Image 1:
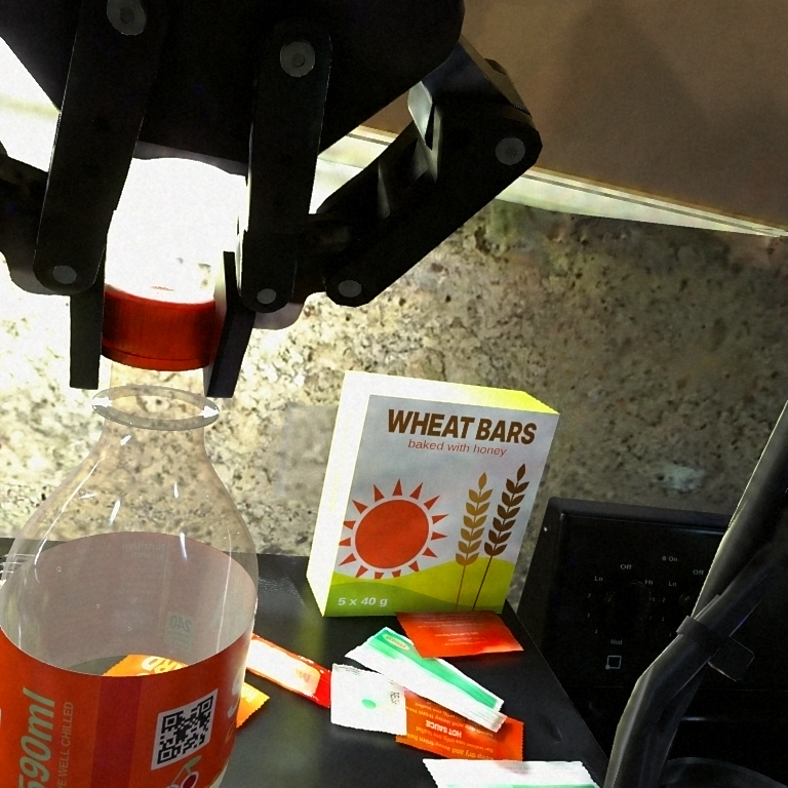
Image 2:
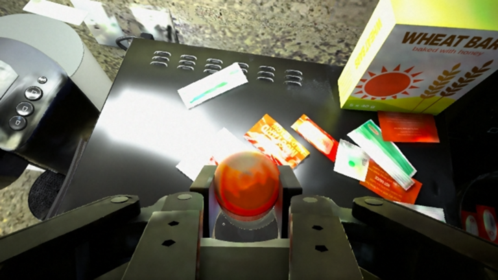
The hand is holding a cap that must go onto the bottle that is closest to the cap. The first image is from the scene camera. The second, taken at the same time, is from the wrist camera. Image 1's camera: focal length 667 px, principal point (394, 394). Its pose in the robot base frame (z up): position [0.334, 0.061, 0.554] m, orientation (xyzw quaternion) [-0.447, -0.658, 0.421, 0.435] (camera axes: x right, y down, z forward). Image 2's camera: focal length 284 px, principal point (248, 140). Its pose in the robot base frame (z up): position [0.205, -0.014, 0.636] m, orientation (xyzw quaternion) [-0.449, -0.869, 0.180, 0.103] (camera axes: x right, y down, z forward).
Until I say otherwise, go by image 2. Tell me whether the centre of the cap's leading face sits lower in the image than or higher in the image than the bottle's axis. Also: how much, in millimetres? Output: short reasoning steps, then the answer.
Lower end at (246, 189), bottle at (250, 196)
Gap along the axis ≈ 14.1 mm
Pushed straight on, it lands at (246, 195)
Its miss has a component of 0.4 px toward the top of the picture
Scale that way ≈ 1.93 px/mm
Offset = 0.4 / 1.93 = 0.2 mm
=> higher, 0.2 mm
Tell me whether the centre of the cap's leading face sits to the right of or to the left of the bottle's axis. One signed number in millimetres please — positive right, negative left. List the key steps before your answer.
Lower end at (246, 189), bottle at (250, 196)
Gap along the axis ≈ 14.1 mm
Pushed straight on, it lands at (246, 195)
Its miss has a component of 3.8 px left
Scale that way ≈ 1.94 px/mm
Offset = 3.8 / 1.94 = 2.0 mm
=> -2.0
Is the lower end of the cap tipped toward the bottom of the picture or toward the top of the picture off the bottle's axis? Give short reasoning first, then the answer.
Lower end at (246, 189)
10 mm back along its center line: (247, 184)
If it were straight, that would be at (247, 183)
The difference has a component of 1.2 px toward the bottom of the picture
At about 2.24 px/mm, that's 1.2 / 2.24 = 0.5 mm
Its tail end leans asin(0.5 / 10) = 3° that way, so its lower end points toward the top of the picture
=> up
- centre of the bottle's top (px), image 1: (157, 402)
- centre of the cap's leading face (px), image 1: (155, 352)
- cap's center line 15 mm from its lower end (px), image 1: (161, 297)
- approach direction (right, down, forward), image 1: [-0.20, 0.94, 0.27]
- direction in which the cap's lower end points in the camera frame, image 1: [-0.22, 0.92, 0.31]
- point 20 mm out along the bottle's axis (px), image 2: (251, 186)
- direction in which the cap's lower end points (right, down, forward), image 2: [-0.02, 0.36, 0.93]
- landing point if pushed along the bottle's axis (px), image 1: (150, 402)
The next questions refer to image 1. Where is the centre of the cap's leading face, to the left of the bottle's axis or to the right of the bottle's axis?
left
